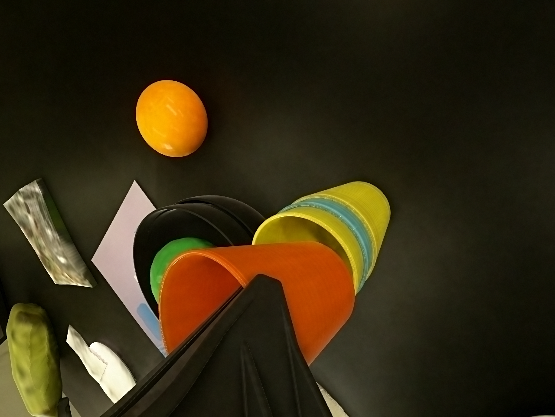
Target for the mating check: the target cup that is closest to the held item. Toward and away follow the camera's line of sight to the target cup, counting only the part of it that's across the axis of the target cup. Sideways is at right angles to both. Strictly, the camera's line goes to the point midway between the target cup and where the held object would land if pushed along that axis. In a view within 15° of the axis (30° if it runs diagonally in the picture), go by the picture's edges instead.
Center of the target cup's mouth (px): (299, 268)
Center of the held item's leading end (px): (315, 284)
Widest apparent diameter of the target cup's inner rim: 113 px
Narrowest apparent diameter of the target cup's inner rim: 85 px
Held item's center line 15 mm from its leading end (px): (300, 292)
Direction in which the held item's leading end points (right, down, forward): [0.65, -0.12, 0.75]
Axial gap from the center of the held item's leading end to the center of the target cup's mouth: 12 mm
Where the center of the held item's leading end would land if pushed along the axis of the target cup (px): (323, 276)
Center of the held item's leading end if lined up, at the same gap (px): (291, 277)

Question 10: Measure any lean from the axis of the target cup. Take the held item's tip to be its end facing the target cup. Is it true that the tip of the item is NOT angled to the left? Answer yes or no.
yes

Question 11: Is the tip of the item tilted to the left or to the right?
The tip is tilted to the right.

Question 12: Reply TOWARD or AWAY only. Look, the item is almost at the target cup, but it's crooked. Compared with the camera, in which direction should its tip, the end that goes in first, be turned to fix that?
TOWARD

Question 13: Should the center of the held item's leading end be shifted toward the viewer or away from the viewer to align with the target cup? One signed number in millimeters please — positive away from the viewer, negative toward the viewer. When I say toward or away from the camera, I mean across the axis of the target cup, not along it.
10
